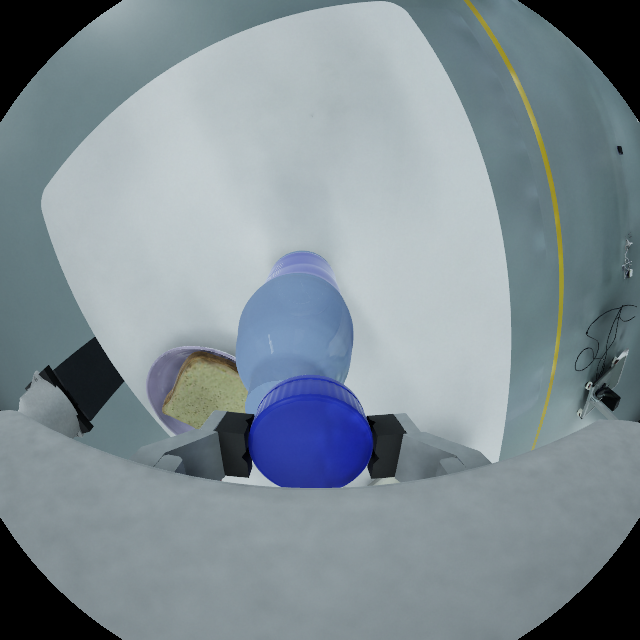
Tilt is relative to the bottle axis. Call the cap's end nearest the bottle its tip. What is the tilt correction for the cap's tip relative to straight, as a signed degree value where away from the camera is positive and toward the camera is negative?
-17°

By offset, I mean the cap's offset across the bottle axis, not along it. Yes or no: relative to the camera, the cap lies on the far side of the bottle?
No

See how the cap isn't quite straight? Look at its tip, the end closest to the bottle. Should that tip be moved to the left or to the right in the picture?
Left

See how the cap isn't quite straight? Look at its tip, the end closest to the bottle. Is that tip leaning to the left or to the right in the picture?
Right

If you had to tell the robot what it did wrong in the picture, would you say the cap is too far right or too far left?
I'd say it's too far right.
